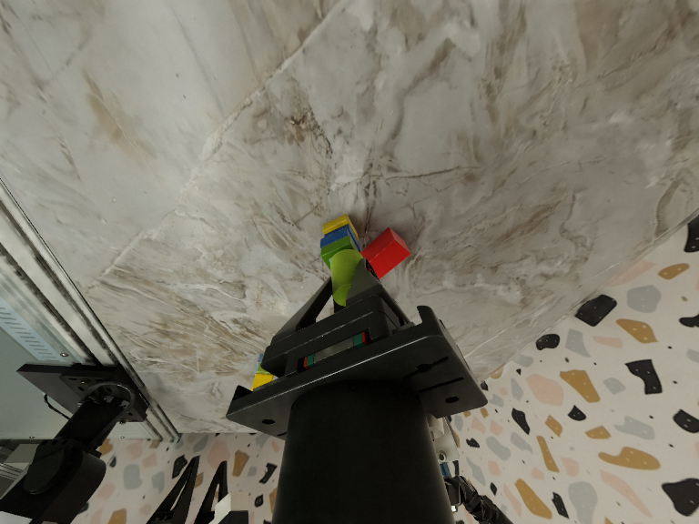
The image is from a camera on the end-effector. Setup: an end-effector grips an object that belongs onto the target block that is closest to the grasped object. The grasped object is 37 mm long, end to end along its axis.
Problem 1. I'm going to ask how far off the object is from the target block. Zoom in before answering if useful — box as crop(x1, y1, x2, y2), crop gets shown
crop(300, 200, 400, 300)
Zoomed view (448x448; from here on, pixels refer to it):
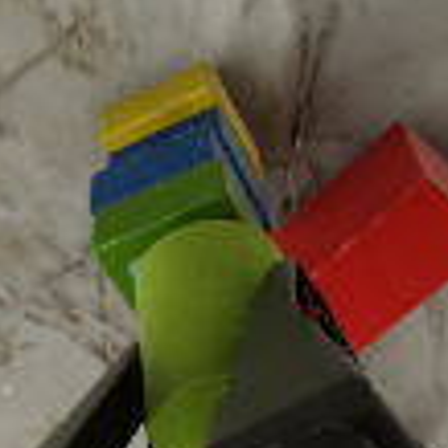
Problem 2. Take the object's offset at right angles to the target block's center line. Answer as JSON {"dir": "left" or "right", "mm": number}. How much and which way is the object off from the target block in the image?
{"dir": "right", "mm": 4.1}
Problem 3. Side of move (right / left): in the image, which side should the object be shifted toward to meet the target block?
Left
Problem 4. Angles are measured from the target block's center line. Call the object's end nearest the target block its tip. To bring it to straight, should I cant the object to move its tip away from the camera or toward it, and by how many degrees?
Tip away from the camera, 6°
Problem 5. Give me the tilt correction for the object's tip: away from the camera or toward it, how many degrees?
Away from the camera, 6°
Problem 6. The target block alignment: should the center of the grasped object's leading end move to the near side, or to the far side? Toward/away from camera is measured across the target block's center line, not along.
far side
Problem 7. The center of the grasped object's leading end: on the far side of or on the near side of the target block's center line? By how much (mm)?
near side, 2.2 mm
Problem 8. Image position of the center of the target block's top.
[188, 275]
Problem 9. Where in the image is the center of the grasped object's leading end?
[210, 274]
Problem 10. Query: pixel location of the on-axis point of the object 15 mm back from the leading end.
[219, 330]
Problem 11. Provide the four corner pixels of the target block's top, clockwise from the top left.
[86, 251], [221, 190], [285, 298], [159, 351]
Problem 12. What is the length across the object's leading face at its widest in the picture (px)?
149 px
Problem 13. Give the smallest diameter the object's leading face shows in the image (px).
107 px
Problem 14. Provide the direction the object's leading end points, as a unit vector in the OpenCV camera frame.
[-0.12, -0.68, 0.72]
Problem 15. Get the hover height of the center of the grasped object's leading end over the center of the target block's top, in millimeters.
3.0 mm
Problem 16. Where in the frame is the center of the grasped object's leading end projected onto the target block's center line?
[189, 285]
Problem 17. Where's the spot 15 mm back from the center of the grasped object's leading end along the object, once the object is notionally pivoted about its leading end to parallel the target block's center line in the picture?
[214, 324]
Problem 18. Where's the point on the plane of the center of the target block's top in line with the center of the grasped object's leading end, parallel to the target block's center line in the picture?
[209, 265]
